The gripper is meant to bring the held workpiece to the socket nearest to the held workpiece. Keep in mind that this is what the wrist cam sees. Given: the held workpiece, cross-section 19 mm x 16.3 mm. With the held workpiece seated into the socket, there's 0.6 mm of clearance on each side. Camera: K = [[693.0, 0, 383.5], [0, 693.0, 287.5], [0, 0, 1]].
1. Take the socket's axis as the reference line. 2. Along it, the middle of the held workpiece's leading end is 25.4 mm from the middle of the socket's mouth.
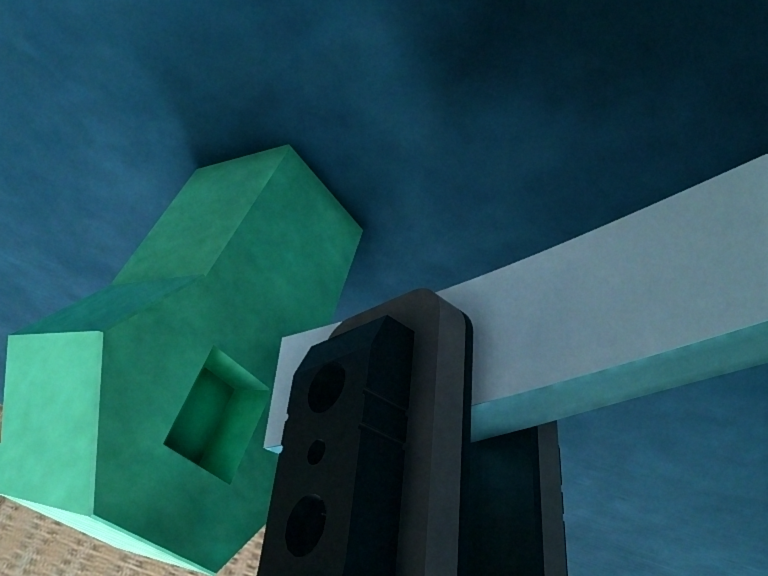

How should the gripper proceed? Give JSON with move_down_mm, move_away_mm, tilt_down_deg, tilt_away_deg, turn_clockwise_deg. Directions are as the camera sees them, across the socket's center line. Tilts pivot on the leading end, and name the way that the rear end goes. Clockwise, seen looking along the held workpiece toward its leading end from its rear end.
{"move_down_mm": 2.3, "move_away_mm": 2.3, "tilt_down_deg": 15, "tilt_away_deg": 5, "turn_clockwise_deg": 7}
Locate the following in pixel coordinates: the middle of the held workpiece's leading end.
(311, 407)
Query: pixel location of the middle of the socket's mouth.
(221, 415)
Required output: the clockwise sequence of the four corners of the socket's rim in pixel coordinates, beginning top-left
(213, 344), (272, 390), (230, 485), (162, 444)
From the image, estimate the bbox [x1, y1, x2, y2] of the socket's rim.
[162, 344, 272, 485]
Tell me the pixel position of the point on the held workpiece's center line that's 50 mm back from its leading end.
(584, 311)
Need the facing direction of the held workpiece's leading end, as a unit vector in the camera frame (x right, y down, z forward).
[-0.73, 0.34, 0.60]
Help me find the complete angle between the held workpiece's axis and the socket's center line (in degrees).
16°
